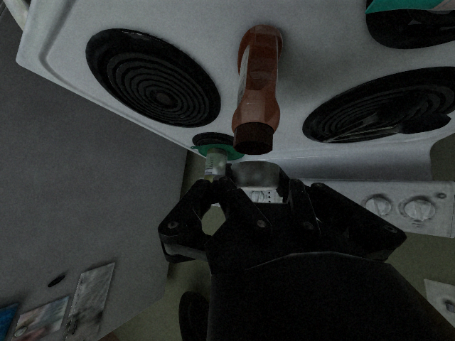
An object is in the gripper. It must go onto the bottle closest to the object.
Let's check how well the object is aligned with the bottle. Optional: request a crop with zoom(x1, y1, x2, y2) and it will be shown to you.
zoom(190, 90, 290, 190)
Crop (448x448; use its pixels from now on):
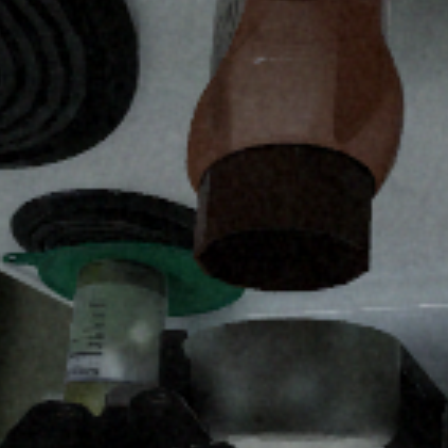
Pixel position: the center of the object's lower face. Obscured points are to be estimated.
(287, 349)
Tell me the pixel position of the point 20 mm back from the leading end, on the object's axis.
(287, 427)
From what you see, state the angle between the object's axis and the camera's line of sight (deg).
75°
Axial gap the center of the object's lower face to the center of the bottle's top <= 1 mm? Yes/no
no
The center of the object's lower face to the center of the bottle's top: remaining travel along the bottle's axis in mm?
25 mm
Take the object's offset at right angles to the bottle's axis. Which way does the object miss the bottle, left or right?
right
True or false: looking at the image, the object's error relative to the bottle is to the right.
True
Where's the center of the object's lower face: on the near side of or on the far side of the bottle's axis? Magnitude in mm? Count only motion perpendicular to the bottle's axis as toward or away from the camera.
Can't tell exactly from this view: somewhere between 10 mm to the near side and 0 mm. I'd look again from closer, or from another side.
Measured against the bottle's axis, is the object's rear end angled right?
yes
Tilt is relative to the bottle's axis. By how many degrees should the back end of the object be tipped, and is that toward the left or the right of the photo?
3°, toward the left.
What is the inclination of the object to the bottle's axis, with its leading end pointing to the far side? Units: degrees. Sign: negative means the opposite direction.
1
